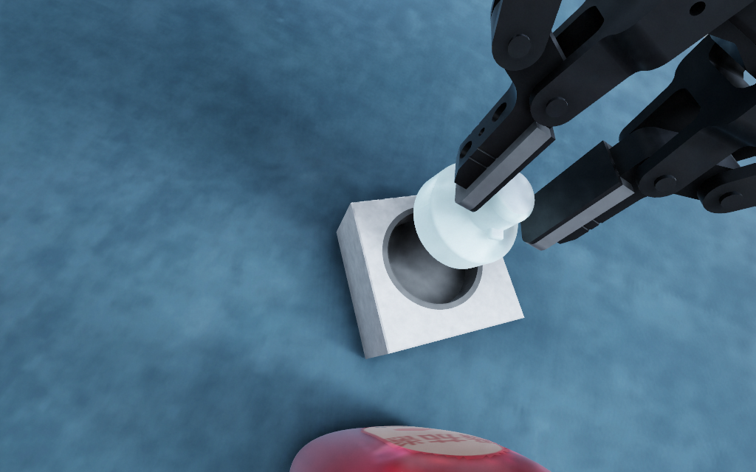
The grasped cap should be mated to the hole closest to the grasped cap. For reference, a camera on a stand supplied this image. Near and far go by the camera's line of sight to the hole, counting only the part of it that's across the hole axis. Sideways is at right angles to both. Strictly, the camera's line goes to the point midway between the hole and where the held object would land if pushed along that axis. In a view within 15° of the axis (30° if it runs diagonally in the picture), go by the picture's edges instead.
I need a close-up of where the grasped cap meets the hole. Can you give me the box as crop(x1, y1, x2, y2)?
crop(320, 150, 540, 370)
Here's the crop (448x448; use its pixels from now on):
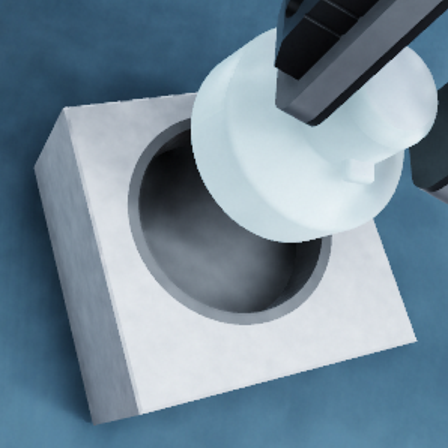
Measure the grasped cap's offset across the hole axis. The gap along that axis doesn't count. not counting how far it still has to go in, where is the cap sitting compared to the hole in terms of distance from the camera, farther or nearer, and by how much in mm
farther, 10.4 mm
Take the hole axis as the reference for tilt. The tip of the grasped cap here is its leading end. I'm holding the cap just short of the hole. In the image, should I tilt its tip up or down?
Down
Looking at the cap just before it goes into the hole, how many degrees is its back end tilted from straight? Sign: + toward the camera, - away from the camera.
-2°
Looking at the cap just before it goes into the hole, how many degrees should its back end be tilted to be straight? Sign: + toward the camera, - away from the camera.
+2°
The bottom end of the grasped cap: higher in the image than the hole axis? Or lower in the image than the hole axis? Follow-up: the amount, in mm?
5.9 mm higher
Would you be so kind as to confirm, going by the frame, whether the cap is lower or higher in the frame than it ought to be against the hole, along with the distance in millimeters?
Higher, 5.9 mm
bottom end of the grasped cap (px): (277, 144)
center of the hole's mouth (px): (233, 214)
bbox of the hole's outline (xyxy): [138, 124, 321, 313]
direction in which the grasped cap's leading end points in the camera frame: [-0.39, 0.23, 0.89]
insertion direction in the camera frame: [-0.28, 0.35, 0.90]
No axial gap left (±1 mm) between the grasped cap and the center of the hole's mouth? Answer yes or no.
no
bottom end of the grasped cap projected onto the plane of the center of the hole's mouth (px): (247, 169)
